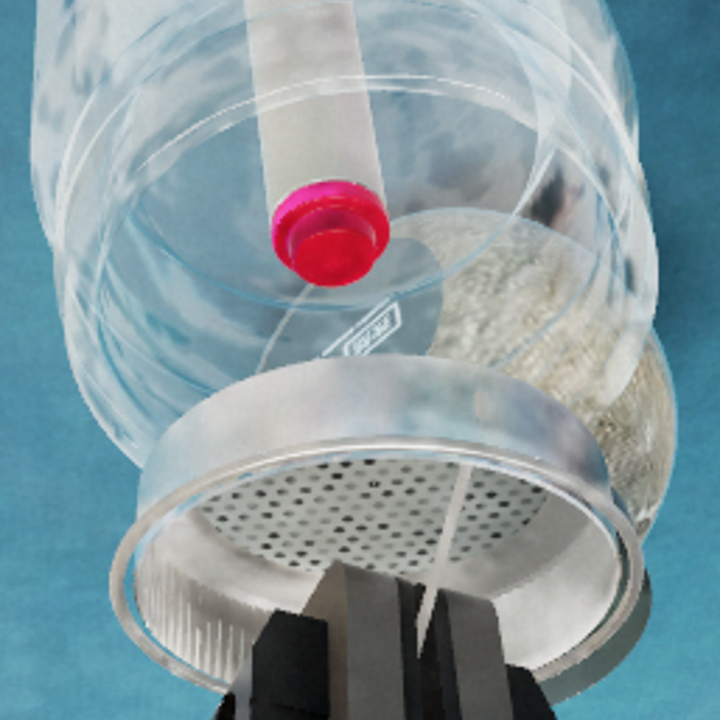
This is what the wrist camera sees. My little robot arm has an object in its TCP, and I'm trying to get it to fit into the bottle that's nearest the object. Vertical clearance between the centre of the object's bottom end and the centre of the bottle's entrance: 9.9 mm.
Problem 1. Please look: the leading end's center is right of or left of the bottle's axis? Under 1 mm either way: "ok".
left

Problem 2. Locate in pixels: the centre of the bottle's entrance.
(367, 329)

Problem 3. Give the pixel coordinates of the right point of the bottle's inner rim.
(633, 286)

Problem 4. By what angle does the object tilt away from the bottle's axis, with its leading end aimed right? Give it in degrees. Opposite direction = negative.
+6

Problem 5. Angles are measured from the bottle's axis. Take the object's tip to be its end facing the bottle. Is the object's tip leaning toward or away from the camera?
It's leaning toward the camera.

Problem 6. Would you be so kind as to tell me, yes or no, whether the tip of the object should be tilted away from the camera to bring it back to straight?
Yes

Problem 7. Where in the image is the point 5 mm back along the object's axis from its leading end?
(375, 522)

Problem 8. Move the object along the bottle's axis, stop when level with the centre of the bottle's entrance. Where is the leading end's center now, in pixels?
(363, 414)

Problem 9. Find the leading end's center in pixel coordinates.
(374, 480)

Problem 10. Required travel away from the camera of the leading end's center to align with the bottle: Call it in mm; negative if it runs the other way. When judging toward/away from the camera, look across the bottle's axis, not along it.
-11.2

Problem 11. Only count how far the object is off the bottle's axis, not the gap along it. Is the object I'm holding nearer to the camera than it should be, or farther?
It's farther than it should be.

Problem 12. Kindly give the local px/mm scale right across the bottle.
10.1

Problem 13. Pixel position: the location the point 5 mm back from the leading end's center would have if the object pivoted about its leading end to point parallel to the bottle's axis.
(379, 515)

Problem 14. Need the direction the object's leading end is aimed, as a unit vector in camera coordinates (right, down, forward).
[-0.05, -0.84, 0.54]
